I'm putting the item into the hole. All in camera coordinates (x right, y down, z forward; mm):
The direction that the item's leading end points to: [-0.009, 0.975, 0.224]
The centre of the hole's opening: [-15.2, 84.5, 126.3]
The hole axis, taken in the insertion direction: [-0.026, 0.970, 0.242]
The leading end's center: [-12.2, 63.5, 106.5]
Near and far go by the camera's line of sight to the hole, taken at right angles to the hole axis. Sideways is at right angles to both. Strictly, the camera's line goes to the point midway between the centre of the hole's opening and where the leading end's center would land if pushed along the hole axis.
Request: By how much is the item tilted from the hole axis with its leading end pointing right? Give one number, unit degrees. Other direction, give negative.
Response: 1
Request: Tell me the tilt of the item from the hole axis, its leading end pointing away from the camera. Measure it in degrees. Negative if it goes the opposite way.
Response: -1
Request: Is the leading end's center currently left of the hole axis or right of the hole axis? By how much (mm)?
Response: right, 0.7 mm
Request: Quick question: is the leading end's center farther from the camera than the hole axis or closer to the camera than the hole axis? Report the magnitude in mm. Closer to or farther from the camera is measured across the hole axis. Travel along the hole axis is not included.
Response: closer, 14.3 mm
